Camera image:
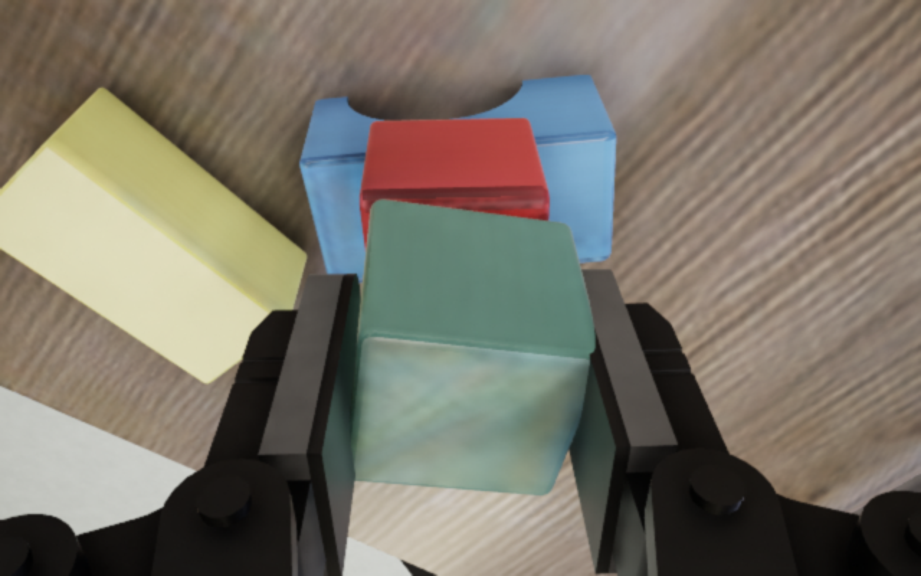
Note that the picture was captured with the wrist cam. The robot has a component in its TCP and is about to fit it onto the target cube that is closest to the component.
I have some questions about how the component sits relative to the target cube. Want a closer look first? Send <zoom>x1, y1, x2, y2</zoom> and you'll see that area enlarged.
<zoom>290, 120, 630, 460</zoom>
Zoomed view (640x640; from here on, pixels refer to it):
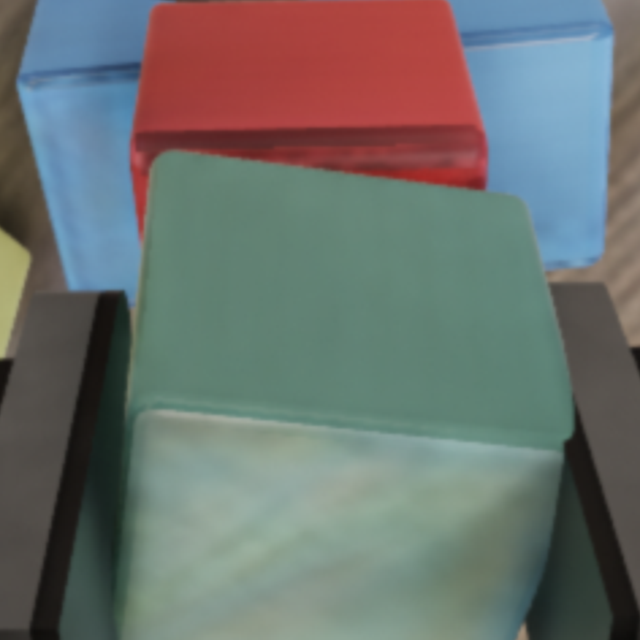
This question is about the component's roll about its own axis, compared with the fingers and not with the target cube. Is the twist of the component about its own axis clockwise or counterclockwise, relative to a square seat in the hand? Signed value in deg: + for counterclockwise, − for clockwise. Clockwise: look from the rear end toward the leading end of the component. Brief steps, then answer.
Across its leading end, its midline runs from (135, 287) to (490, 329)
Square in the fingers, that would run from (135, 312) to (495, 305)
So it's rolled about 10° clockwise
Final answer: -10
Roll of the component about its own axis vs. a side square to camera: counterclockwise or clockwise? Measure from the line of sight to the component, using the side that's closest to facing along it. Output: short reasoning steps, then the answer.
Across its leading end, its midline runs from (135, 287) to (490, 329)
Square to the camera, that would run from (136, 316) to (495, 301)
So it's rolled about 12° clockwise
Final answer: clockwise
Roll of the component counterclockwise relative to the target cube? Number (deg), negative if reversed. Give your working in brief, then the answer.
Across its leading end, its midline runs from (135, 287) to (490, 329)
Matched to the target cube, that would run from (135, 313) to (495, 303)
So it's rolled about 11° clockwise
Final answer: -11
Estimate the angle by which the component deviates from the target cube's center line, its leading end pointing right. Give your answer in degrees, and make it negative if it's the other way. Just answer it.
0
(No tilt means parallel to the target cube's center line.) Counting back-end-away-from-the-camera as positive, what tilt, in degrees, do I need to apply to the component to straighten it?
-4 degrees
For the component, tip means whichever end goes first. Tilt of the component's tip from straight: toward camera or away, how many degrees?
Toward, 4°
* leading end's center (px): (316, 308)
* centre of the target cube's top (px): (314, 297)
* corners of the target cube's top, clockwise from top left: (127, 157), (496, 148), (478, 418), (156, 427)
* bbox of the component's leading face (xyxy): [120, 140, 536, 447]
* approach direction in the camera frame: [-0.02, -0.59, 0.81]
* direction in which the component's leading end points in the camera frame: [-0.03, -0.64, 0.77]
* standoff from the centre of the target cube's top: 1.3 mm
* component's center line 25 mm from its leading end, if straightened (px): (324, 516)
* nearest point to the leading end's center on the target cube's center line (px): (315, 306)
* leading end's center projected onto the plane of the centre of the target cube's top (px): (315, 300)
